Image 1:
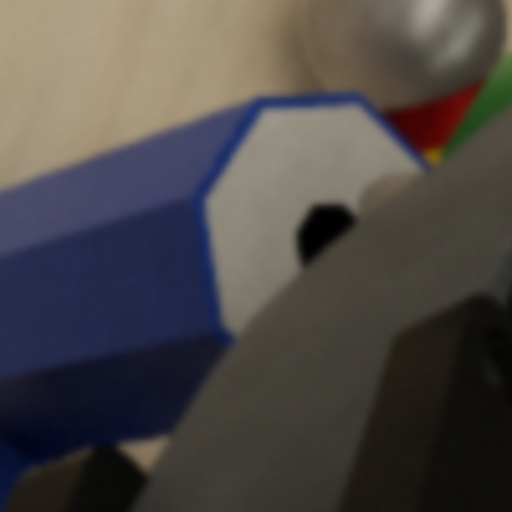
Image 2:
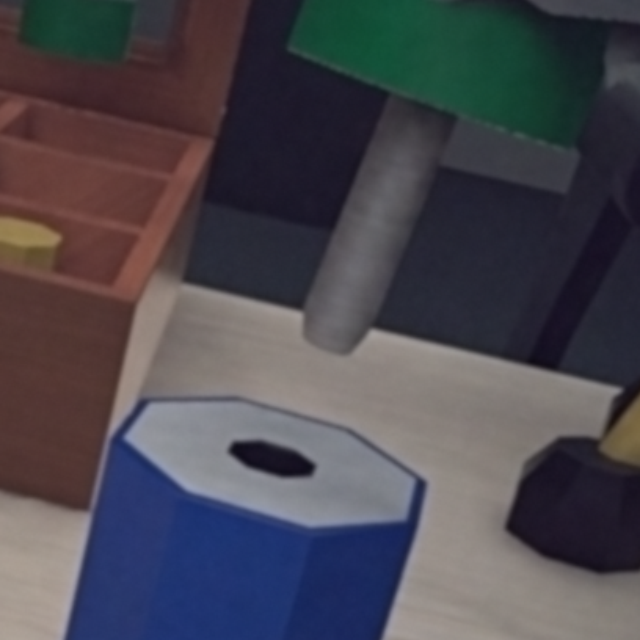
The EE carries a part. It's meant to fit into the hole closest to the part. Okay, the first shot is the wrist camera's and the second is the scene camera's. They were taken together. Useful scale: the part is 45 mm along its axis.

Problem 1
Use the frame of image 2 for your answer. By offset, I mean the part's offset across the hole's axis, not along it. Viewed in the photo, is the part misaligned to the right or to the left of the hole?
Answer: Right
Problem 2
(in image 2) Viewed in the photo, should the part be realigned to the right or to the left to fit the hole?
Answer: Left
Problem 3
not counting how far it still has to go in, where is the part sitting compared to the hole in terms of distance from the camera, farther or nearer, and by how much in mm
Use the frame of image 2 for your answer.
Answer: nearer, 6.3 mm
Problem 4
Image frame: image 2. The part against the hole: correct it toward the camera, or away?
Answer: away
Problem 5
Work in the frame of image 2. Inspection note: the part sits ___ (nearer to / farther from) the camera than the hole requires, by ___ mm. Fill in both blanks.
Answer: Nearer to, 6.3 mm
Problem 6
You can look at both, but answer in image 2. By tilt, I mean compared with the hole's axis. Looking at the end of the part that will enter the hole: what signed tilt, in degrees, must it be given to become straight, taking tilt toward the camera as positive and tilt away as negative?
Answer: -6°
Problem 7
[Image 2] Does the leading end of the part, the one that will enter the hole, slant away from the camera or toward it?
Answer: toward
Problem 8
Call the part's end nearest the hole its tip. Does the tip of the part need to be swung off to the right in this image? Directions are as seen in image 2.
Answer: Yes.
